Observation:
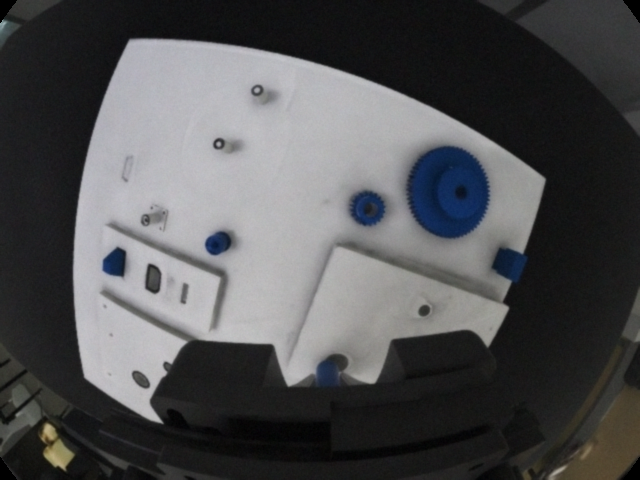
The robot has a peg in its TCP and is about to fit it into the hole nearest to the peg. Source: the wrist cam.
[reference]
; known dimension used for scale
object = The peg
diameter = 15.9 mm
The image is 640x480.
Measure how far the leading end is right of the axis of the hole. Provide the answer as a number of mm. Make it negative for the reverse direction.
-6.7
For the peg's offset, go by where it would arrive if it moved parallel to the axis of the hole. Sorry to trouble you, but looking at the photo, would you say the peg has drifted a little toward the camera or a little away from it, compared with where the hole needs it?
away
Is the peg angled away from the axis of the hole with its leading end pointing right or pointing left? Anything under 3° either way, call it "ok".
ok
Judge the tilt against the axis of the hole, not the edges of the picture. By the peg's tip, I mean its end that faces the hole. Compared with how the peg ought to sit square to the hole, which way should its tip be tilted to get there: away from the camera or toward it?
Toward it
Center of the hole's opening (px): (336, 363)
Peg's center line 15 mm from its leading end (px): (327, 378)
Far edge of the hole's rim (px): (336, 372)
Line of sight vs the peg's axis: 24°
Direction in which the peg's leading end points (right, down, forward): [0.01, 0.06, 1.00]
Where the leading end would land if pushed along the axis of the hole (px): (327, 366)
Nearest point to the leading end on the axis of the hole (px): (336, 366)
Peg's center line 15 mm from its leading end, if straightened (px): (327, 383)
